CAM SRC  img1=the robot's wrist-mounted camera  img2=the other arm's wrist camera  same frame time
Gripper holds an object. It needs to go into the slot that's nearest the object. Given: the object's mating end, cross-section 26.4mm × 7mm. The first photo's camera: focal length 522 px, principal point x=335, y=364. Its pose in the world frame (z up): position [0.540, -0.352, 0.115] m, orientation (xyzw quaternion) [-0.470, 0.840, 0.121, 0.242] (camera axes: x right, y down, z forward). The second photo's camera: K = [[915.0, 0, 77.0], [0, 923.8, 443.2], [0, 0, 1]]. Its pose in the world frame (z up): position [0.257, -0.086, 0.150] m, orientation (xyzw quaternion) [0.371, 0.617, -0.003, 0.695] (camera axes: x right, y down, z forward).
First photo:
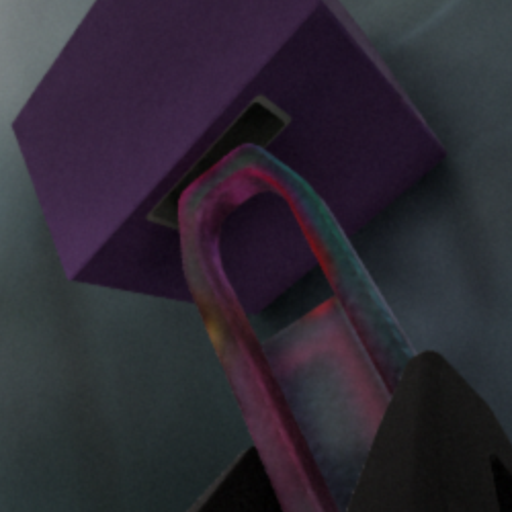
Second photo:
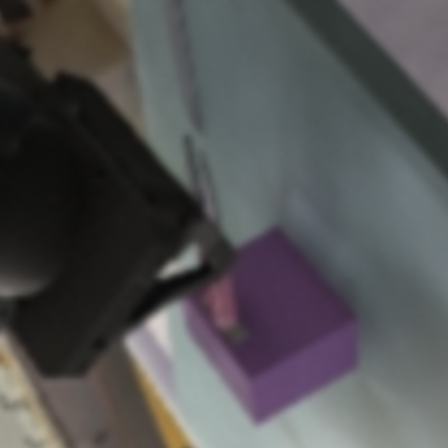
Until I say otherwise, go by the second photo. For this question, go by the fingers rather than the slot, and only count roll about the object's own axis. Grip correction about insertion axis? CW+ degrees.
-14°
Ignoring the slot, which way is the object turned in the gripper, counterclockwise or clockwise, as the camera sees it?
It's turned clockwise in the gripper.
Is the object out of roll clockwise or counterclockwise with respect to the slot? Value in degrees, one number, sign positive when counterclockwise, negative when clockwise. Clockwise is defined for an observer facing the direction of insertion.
-11
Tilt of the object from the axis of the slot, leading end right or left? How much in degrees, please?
0°
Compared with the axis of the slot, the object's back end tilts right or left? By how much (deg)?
0°
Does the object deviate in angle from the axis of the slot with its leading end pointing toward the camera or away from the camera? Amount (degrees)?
0°
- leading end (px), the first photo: x=221, y=175
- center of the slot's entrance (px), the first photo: x=216, y=170
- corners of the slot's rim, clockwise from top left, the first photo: x=255, y=100, x=286, y=123, x=185, y=227, x=149, y=214
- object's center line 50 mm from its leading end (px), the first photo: x=350, y=427
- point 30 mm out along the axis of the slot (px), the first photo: x=287, y=310
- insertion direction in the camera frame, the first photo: [-0.44, -0.85, 0.29]
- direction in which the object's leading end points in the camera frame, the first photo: [-0.44, -0.85, 0.30]
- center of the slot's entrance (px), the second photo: x=222, y=317
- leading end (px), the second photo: x=222, y=315
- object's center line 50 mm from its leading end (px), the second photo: x=209, y=243
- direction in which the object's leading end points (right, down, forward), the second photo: [0.25, 0.46, 0.85]
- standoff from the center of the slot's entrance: 1 mm
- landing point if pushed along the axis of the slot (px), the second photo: x=222, y=316
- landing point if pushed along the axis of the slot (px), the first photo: x=219, y=170
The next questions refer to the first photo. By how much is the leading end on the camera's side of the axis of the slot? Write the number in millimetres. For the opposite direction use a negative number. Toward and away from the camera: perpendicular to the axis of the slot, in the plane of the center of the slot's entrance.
0
